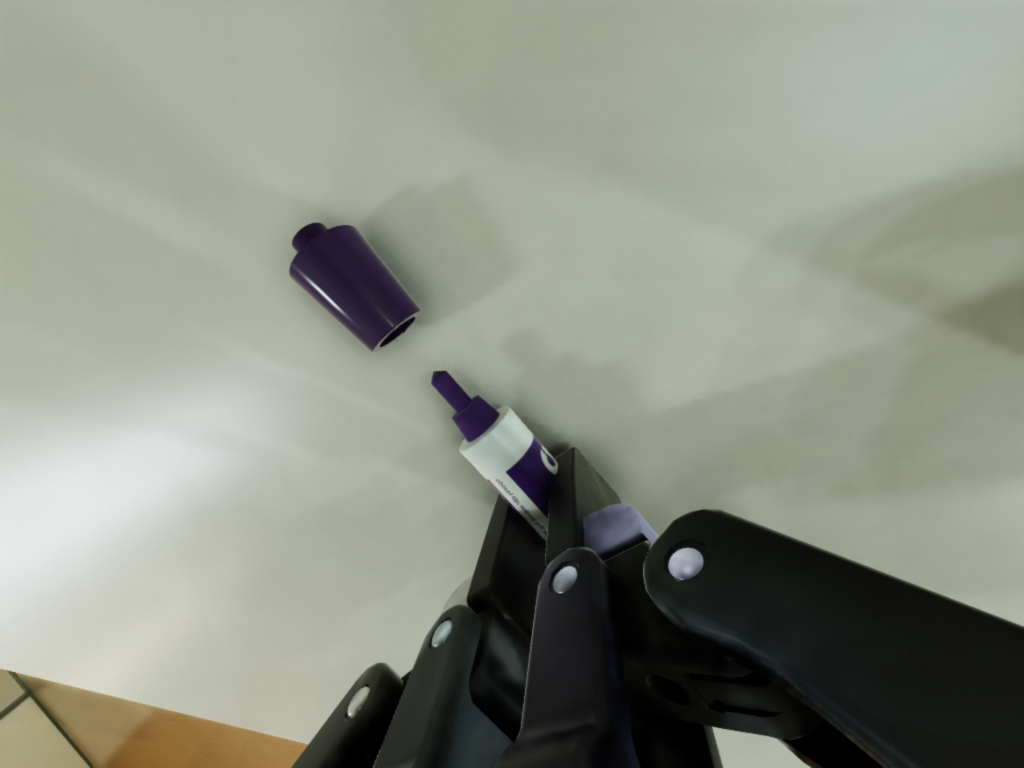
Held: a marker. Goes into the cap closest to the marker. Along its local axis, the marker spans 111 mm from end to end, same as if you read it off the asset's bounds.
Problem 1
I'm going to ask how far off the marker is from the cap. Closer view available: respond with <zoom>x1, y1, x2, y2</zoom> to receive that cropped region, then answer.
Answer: <zoom>330, 270, 530, 470</zoom>
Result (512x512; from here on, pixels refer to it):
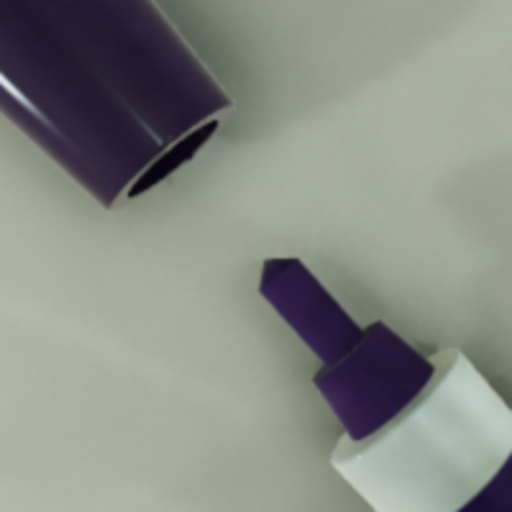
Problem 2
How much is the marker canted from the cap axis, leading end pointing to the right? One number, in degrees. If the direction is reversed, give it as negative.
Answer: +1
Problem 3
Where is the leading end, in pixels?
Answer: [264, 259]
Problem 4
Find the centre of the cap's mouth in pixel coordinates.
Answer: [173, 158]
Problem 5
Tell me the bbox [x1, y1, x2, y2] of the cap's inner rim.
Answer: [127, 120, 218, 197]
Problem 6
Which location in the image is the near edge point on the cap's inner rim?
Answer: [167, 151]
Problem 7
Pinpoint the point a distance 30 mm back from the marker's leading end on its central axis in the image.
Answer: [463, 480]
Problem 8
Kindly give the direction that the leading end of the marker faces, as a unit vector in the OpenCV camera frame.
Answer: [-0.64, -0.75, -0.16]
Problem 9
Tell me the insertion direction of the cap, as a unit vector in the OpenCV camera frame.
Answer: [-0.65, -0.74, -0.17]
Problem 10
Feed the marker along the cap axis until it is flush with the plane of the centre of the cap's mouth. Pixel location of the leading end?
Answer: [170, 158]
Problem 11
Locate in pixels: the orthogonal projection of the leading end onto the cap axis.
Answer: [265, 257]
